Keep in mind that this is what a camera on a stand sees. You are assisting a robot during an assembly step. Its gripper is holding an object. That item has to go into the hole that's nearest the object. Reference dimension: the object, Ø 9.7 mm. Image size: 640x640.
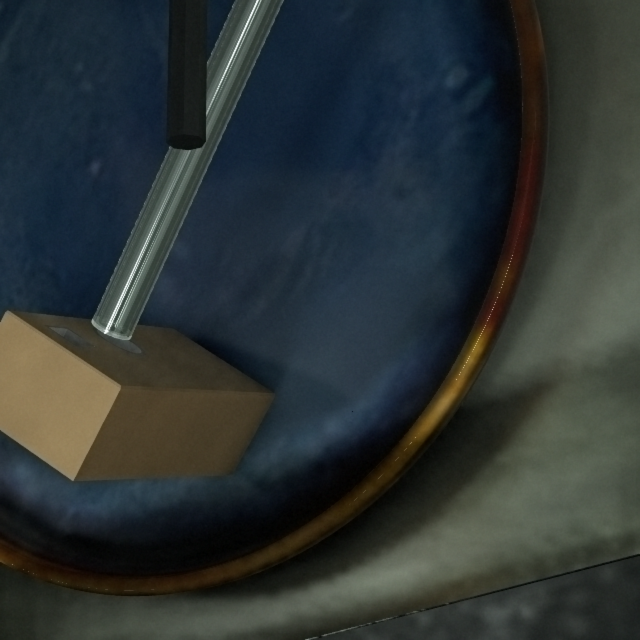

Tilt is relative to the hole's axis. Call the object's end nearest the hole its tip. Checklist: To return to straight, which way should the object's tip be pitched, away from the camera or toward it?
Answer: The tip should be pitched 4° toward the camera.
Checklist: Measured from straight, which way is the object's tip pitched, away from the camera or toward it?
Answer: The tip is pitched 4° away from the camera.
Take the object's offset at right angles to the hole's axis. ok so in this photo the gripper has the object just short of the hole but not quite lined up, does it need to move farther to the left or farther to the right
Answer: farther to the right
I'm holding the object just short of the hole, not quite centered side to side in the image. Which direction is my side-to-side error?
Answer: Leftward.
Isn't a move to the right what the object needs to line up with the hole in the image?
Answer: Yes
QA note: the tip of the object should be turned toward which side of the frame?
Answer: Left
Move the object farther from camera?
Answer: Yes
